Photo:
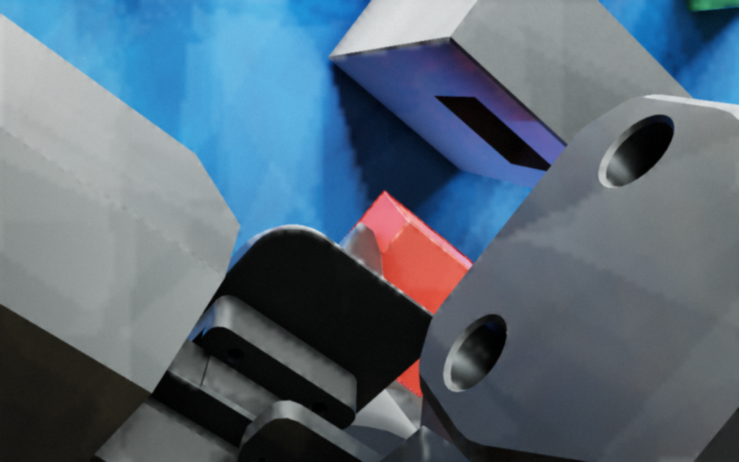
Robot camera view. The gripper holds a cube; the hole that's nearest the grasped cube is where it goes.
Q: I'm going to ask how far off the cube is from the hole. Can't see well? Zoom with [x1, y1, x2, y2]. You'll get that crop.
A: [300, 0, 720, 420]
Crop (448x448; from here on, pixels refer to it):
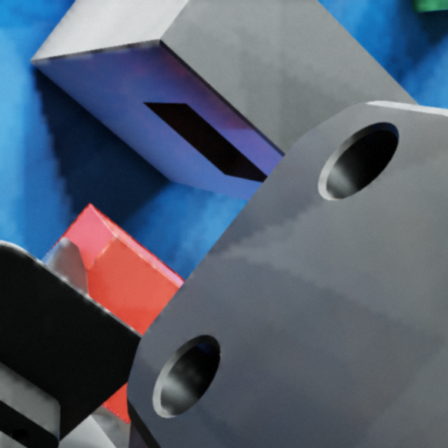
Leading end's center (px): (152, 258)
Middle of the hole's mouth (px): (207, 142)
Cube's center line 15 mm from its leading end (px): (108, 309)
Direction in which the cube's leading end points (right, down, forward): [0.64, -0.76, -0.11]
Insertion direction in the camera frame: [0.60, -0.80, 0.03]
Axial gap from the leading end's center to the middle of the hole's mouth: 32.5 mm
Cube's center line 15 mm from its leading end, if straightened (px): (111, 312)
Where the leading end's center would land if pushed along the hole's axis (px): (241, 140)
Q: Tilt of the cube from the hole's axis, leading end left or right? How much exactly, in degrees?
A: Right, 4°
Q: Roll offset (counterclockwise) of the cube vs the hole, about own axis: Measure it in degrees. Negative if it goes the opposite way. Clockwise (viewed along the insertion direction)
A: 1
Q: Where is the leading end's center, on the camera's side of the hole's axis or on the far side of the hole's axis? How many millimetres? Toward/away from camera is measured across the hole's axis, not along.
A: Camera's side, 21.2 mm
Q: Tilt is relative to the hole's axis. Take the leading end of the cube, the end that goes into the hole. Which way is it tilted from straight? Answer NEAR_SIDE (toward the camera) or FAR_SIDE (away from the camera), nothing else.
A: NEAR_SIDE
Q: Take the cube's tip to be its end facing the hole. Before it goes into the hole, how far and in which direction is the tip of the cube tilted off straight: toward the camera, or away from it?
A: 7° toward the camera
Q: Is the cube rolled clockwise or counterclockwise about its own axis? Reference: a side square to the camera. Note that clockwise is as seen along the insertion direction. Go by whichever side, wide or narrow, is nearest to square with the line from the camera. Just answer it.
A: Clockwise
